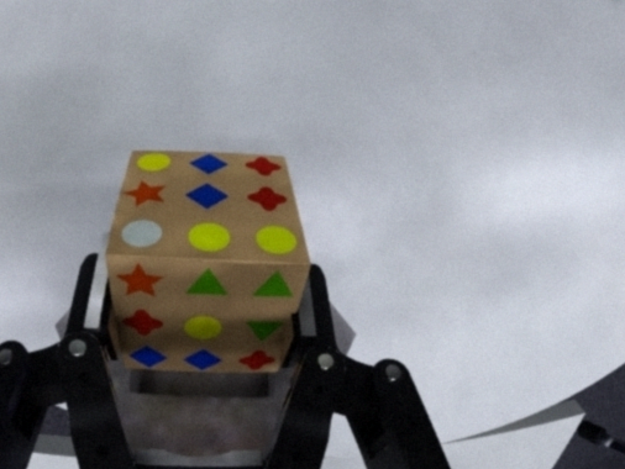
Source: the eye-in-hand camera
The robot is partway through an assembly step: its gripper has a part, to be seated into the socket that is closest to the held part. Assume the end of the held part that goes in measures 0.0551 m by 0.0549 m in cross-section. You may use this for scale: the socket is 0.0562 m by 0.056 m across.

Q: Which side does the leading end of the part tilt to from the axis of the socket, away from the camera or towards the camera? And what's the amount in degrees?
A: 6.8° towards

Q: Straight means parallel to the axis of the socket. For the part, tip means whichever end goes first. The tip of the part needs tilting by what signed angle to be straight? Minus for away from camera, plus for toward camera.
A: -6.8°

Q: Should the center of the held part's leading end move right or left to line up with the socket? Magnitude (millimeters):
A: 0.4 mm right

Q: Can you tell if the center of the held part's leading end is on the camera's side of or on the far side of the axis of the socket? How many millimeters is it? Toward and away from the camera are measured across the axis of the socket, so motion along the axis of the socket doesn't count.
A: 0.7 mm to the far side

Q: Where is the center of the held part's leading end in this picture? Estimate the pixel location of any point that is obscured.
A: (203, 313)

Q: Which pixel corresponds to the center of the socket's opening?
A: (204, 331)

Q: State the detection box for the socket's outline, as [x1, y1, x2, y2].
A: [128, 274, 277, 397]

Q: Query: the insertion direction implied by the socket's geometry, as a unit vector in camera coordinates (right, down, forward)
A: [-0.05, 0.64, 0.77]

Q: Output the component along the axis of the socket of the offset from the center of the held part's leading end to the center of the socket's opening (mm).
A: 13.3

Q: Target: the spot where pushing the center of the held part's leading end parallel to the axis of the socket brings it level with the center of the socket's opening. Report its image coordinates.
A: (203, 330)

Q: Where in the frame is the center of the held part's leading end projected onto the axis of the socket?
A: (204, 314)

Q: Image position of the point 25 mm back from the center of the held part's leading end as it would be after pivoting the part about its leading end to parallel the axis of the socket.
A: (203, 273)

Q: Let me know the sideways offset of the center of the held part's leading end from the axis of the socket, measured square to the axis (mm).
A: 0.8
